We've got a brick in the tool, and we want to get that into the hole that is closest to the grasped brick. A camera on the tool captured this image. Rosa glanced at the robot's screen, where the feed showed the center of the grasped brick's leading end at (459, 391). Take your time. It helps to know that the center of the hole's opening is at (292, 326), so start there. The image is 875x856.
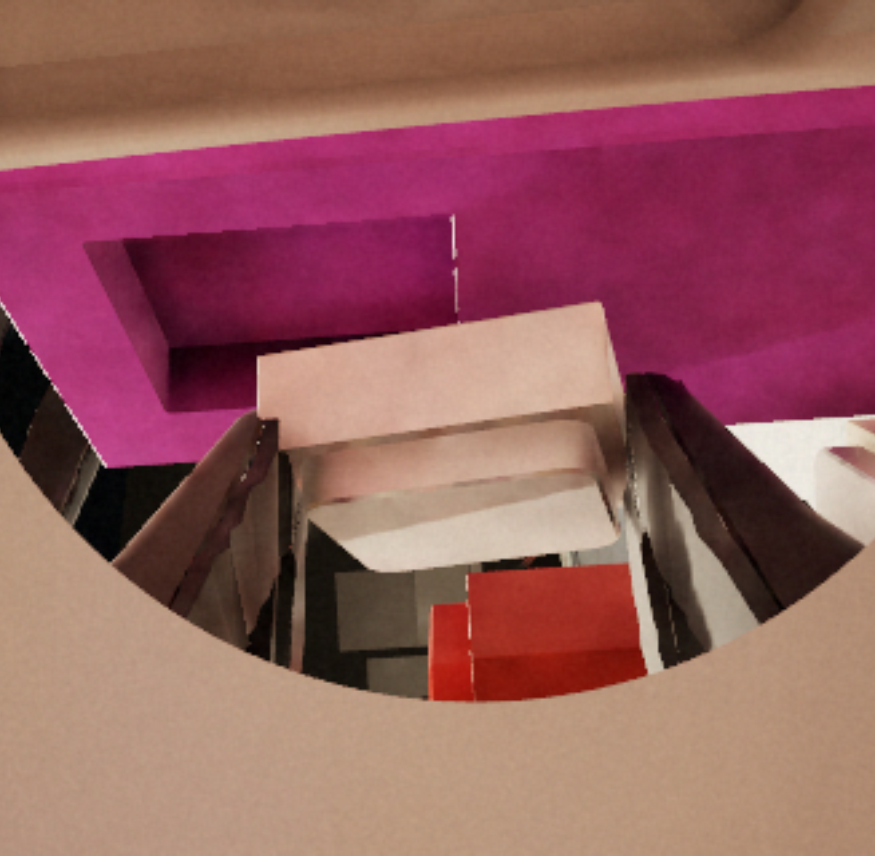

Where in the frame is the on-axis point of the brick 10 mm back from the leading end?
(467, 486)
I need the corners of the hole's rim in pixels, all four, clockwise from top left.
(80, 242), (453, 213), (462, 393), (166, 413)
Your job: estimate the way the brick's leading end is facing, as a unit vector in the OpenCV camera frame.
[-0.05, -0.93, 0.35]
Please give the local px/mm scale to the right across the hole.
10.0
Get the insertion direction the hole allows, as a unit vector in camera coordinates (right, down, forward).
[-0.04, -0.89, 0.45]
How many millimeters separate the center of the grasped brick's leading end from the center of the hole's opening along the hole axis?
5.9 mm
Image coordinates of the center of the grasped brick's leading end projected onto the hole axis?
(292, 378)
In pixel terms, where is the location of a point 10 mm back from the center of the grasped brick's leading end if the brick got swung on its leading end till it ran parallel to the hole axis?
(466, 481)
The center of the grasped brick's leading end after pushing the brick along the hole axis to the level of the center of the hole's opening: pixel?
(455, 340)
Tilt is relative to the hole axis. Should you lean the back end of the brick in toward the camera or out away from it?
toward
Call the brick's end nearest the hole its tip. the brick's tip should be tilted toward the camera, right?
no
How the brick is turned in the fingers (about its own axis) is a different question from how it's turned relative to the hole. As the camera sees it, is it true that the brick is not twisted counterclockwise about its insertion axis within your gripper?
No
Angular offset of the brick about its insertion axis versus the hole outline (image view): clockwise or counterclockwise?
counterclockwise
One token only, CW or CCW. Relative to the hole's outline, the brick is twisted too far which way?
CCW
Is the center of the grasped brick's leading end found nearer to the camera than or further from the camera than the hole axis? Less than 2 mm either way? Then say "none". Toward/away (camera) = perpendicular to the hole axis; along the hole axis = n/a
Further
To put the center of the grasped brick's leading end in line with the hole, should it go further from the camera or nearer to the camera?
Nearer
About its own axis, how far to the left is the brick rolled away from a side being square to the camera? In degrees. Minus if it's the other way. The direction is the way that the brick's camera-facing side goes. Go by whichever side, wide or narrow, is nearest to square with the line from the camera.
10
